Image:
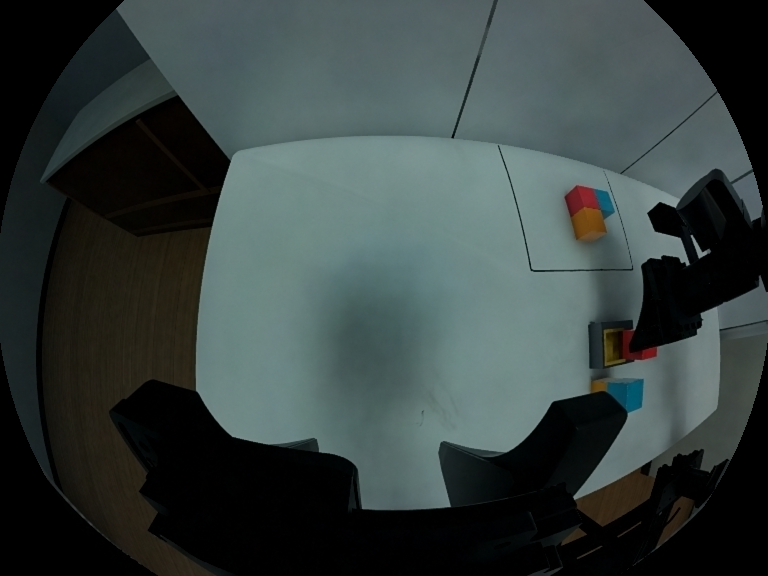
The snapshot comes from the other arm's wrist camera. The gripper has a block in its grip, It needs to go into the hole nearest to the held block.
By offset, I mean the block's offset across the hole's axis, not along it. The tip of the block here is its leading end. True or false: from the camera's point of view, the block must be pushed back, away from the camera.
False
